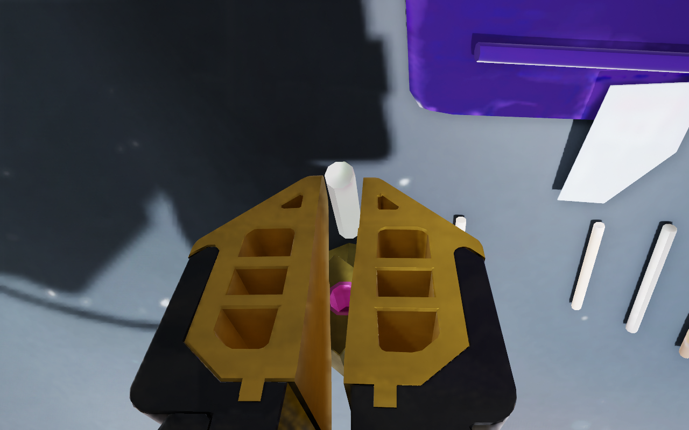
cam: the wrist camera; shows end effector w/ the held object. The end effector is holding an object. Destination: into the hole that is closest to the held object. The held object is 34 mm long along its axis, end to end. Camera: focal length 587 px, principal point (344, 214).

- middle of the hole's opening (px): (343, 298)
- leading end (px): (349, 227)
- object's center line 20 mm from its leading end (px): (344, 199)
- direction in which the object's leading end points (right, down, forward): [0.08, 0.37, 0.93]
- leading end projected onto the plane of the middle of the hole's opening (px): (356, 266)
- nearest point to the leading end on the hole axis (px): (334, 263)

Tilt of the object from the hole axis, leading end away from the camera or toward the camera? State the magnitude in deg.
7° away

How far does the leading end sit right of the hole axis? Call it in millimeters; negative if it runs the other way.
6.2

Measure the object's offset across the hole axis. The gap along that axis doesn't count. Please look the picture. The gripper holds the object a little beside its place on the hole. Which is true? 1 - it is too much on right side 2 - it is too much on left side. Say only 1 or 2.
1

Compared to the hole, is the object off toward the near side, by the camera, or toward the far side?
Toward the far side, 9.6 mm.

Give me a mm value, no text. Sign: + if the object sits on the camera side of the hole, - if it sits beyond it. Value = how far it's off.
-9.6
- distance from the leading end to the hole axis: 11.4 mm
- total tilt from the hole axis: 7°
